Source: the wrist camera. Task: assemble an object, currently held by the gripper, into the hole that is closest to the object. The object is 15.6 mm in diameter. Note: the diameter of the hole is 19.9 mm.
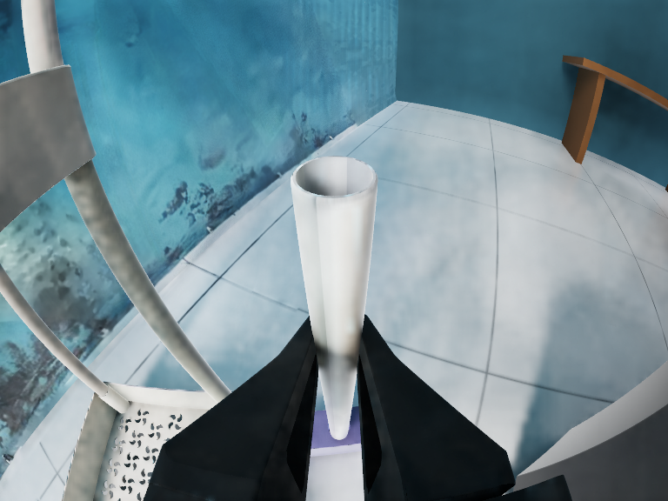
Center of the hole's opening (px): (338, 426)
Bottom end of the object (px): (339, 431)
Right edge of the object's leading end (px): (348, 431)
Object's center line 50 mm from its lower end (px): (338, 420)
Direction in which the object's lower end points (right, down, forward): [0.02, 0.70, 0.71]

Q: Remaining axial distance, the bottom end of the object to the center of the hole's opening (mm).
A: Can't tell exactly when looking along the axis: probably 0 to 16 mm. A side view would settle it.
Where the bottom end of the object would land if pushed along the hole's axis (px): (339, 431)
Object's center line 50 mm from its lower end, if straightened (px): (338, 416)

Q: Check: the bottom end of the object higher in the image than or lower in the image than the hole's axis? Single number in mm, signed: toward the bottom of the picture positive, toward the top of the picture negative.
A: +5

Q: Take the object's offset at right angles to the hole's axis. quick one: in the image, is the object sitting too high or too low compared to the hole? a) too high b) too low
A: b

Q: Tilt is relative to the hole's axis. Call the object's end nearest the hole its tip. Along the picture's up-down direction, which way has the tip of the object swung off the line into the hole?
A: Upward
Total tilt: 4°
